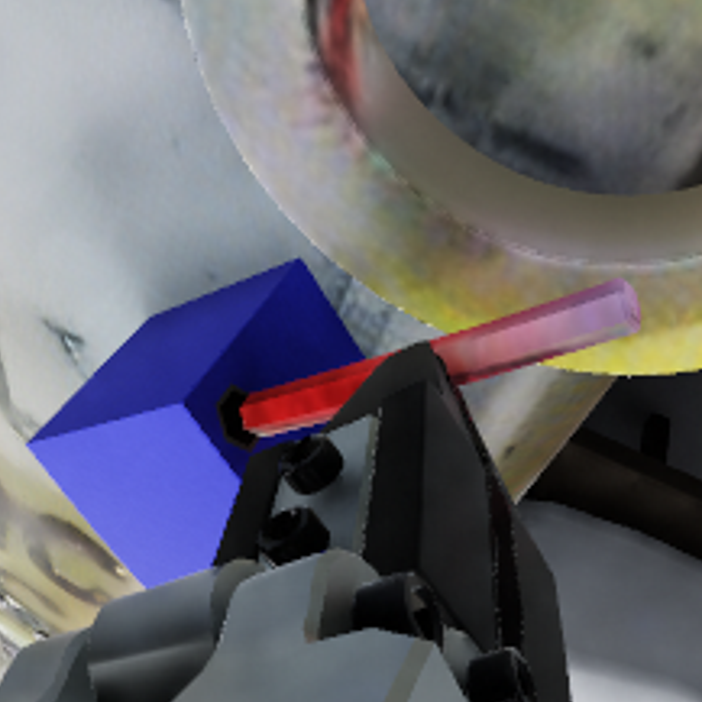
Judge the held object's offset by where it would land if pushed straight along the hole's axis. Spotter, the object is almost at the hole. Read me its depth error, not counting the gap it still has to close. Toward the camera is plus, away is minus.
-2 mm
